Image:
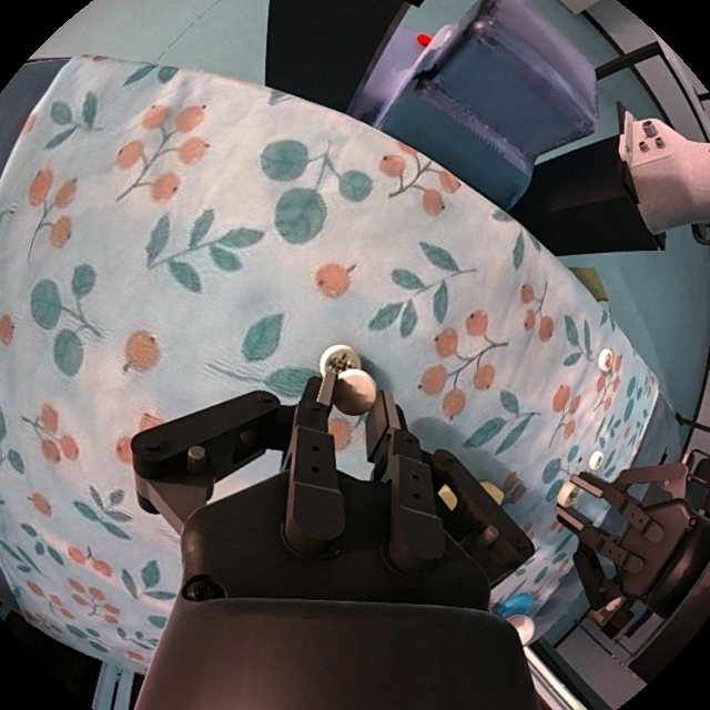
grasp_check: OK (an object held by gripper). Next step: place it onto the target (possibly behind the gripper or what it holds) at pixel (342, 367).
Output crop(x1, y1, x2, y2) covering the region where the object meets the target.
crop(270, 330, 400, 460)
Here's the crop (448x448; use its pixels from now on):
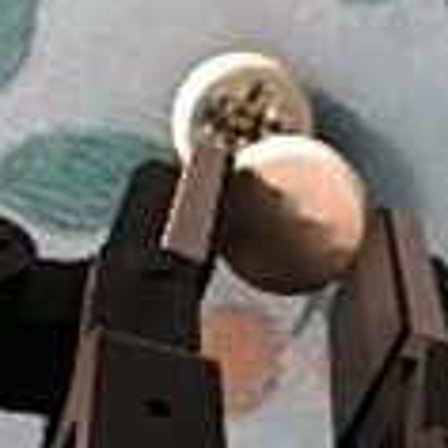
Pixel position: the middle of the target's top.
(250, 129)
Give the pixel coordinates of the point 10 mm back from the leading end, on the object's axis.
(291, 225)
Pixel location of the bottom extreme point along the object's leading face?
(287, 277)
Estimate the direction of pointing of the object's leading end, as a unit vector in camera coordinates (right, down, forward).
[-0.07, -0.17, 0.98]
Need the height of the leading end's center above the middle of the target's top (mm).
13
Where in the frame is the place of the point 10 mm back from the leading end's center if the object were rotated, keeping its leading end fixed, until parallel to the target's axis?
(303, 225)
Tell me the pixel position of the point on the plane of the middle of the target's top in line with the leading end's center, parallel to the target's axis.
(267, 186)
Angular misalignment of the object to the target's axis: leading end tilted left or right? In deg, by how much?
11.2 degrees right
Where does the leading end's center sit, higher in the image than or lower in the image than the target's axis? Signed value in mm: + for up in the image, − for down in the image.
-10
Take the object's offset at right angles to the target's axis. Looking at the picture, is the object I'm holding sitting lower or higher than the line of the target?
lower
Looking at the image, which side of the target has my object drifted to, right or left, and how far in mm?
Right, 3 mm
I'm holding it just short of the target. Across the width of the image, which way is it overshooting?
To the right.
